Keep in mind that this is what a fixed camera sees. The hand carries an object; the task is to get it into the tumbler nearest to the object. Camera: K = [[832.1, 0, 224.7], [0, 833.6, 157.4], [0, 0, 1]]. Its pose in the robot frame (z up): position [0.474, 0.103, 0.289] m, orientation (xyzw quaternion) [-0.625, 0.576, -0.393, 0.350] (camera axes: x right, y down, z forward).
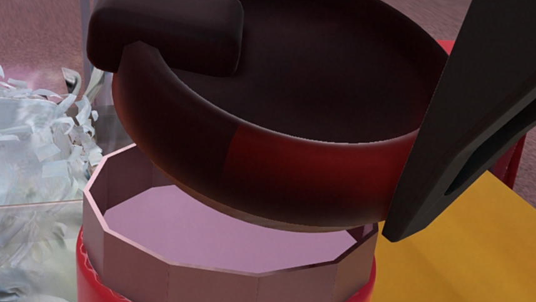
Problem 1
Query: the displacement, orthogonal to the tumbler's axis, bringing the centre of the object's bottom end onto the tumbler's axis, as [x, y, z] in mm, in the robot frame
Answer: [-1.9, 9.0, 0.0]
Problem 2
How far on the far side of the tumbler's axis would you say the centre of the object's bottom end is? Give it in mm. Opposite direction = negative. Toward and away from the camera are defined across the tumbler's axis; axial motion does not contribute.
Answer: 2.4
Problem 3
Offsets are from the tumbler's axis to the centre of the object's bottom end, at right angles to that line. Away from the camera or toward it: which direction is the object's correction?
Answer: Toward the camera.
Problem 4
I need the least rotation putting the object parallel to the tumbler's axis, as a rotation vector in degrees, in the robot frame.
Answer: [-7, 12, 0]
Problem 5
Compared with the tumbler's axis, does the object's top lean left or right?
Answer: Right
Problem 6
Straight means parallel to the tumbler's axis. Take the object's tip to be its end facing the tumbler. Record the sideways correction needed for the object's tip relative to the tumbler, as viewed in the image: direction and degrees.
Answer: Right, 8°
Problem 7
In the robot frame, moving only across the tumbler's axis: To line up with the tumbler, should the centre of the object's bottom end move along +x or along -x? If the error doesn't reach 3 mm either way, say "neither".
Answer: neither
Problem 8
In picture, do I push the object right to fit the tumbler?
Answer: No
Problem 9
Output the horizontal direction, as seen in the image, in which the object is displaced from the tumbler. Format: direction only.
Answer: right
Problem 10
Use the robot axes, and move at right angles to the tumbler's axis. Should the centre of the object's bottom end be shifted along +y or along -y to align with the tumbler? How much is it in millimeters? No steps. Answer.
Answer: +y, 9.0 mm
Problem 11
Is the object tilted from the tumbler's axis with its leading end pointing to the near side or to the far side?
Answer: Far side
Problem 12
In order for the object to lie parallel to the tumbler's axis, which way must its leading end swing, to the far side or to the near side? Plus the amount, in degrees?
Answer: Near side, 12 deg
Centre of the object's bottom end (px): [274, 133]
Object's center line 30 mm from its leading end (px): [305, 33]
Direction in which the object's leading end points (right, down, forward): [-0.20, 0.76, 0.62]
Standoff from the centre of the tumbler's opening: 17.3 mm
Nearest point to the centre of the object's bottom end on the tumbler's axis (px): [239, 133]
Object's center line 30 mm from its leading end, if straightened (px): [288, 20]
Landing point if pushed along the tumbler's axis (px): [267, 192]
